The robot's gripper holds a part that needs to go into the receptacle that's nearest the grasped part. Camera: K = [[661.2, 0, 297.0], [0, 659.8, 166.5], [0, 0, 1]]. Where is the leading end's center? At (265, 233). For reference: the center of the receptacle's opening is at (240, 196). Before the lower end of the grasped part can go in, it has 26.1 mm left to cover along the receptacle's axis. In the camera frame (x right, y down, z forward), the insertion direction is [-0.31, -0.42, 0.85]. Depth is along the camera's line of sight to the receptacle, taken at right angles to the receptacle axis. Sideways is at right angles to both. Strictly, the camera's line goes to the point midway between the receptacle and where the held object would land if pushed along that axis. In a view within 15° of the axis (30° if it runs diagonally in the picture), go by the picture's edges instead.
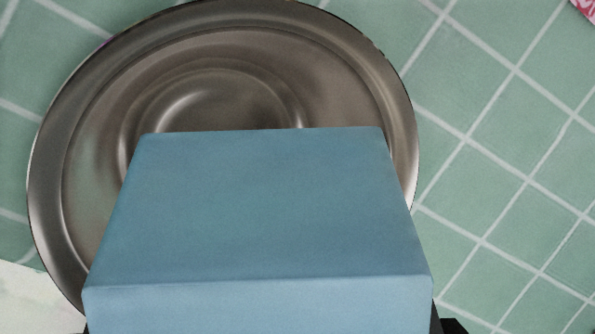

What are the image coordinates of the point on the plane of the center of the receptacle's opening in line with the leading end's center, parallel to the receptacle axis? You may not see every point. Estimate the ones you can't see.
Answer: (245, 194)
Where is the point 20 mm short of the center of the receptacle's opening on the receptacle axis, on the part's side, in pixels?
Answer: (254, 226)
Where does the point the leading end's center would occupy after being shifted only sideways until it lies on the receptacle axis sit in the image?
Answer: (259, 236)
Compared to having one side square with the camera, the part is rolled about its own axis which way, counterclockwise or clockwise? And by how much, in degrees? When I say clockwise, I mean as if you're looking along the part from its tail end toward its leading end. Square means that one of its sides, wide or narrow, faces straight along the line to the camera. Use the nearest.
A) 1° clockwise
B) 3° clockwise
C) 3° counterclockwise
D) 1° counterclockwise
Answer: C
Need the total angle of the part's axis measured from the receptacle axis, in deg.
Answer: 16
